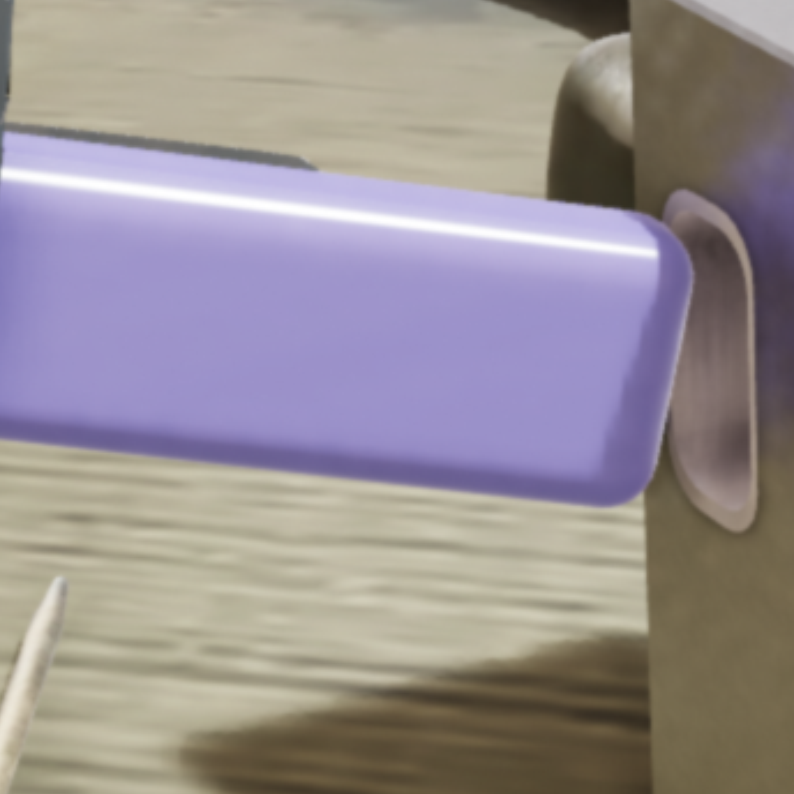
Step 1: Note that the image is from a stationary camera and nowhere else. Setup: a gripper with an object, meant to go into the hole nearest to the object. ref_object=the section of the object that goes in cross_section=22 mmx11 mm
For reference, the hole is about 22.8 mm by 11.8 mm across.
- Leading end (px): [667, 366]
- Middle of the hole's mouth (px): [709, 361]
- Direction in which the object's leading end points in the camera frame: [0.97, 0.12, 0.21]
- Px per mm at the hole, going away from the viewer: 6.1
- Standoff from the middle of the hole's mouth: 3.9 mm
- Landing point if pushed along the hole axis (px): [712, 355]
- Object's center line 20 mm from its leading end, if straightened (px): [430, 423]

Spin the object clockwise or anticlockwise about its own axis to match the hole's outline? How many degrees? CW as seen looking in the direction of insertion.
Clockwise, 2°

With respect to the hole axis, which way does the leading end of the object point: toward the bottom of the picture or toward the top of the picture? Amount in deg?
Down, 20°

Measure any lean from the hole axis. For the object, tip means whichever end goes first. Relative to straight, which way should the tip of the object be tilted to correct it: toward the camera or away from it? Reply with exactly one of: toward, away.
away

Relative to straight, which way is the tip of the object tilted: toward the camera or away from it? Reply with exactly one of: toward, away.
toward

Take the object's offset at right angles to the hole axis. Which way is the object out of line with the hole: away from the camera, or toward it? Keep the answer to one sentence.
It is out of line toward the camera.
